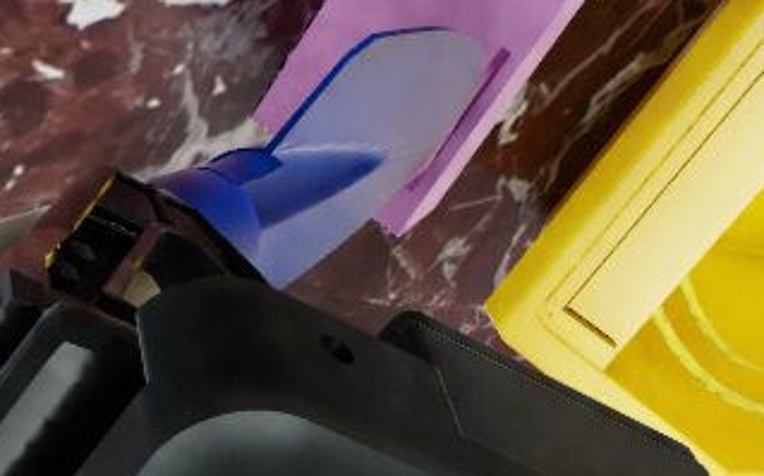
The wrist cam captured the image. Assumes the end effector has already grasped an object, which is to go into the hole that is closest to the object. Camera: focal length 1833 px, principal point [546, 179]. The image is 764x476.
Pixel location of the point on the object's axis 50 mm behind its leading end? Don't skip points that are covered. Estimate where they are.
[338, 174]
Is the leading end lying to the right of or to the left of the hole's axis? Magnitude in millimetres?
right, 0.5 mm
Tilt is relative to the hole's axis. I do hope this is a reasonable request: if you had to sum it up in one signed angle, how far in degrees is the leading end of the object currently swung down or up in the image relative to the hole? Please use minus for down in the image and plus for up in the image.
-11.0°
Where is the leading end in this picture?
[436, 144]
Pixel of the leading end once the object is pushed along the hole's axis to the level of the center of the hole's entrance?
[457, 129]
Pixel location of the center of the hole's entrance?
[454, 120]
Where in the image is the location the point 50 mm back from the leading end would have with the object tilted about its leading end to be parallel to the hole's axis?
[314, 230]
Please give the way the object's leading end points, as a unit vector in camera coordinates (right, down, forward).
[0.25, -0.11, 0.96]
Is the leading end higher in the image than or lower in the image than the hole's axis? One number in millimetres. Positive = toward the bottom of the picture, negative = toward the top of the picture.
+1.8
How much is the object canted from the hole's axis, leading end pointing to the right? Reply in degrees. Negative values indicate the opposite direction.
-4.6
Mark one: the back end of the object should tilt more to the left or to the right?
left
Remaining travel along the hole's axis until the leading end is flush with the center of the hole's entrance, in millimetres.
9.9 mm
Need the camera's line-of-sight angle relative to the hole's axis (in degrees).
27.6°
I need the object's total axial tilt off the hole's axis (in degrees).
11.9°
